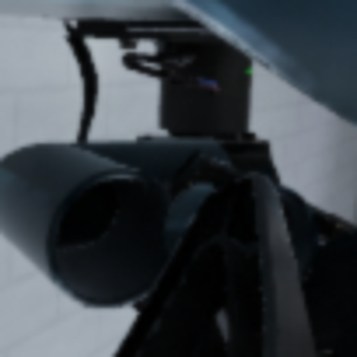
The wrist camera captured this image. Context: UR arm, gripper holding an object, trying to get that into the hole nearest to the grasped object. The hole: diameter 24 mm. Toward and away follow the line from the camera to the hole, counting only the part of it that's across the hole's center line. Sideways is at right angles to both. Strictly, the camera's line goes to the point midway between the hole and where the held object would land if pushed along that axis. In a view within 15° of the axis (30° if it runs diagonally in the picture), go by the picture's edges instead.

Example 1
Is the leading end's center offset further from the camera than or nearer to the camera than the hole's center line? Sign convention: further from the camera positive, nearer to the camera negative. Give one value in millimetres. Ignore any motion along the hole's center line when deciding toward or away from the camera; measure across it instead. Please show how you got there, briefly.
Leading end at (201, 231), hole at (116, 239)
Gap along the axis ≈ 3.9 mm
Pushed straight in, it lands at (192, 227)
Its miss has a component of 61.7 px further from the camera
Scale that way ≈ 4.33 px/mm
Offset = 61.7 / 4.33 = 14.2 mm
So: 14.2

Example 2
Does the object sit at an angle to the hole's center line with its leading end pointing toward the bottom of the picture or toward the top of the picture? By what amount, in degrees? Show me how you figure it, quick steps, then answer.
Leading end at (201, 231)
10 mm back along its center line: (231, 234)
If it were straight, that would be at (225, 243)
The difference has a component of 10.6 px toward the top of the picture
At about 5.28 px/mm, that's 10.6 / 5.28 = 2.0 mm
Its back end leans asin(2.0 / 10) = 12° that way, so its leading end points toward the bottom of the picture
So: down, 12°
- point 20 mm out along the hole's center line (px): (159, 265)
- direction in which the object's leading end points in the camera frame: [-0.62, 0.14, 0.77]
